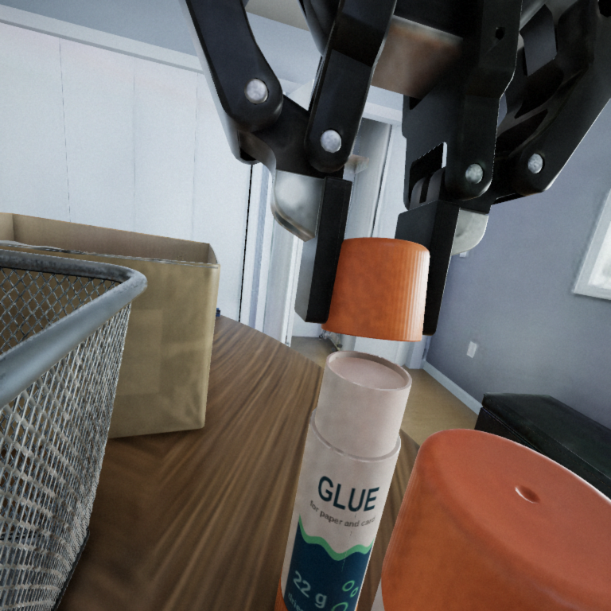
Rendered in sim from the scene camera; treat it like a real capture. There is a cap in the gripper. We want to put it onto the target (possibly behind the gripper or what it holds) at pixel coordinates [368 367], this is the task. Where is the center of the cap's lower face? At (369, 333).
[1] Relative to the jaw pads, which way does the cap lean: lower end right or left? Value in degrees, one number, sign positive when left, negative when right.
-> -1

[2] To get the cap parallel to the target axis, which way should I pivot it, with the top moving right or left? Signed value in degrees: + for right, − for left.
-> 6

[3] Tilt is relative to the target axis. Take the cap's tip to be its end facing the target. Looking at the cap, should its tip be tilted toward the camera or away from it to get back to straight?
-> away

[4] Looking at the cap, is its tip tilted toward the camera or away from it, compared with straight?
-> toward

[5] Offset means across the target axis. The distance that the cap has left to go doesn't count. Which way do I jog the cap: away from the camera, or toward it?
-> toward

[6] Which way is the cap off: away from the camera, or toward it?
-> away
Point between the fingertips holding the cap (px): (359, 322)
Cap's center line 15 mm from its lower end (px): (374, 281)
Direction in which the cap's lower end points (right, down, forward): [-0.11, 0.99, 0.00]
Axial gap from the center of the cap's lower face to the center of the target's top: 9 mm
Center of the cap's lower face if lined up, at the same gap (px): (374, 338)
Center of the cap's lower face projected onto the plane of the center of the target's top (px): (362, 362)
